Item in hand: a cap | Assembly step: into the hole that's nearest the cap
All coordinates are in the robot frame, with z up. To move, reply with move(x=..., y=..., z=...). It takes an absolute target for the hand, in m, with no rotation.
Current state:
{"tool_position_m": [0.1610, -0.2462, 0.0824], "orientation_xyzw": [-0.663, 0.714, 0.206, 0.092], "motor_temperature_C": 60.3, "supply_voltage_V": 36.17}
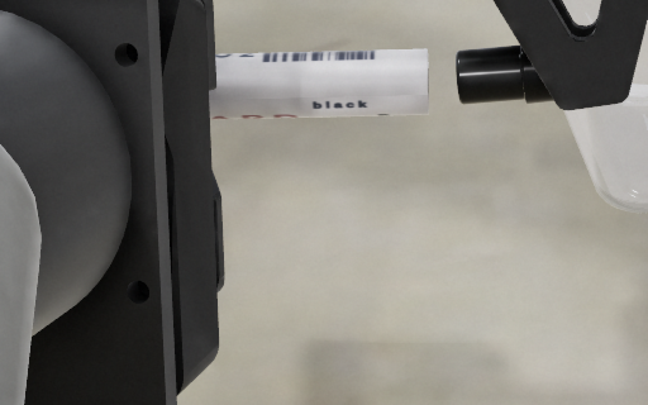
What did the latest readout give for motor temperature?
60.3 C
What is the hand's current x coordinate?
0.1610
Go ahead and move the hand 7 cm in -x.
move(x=0.0910, y=-0.2462, z=0.0824)
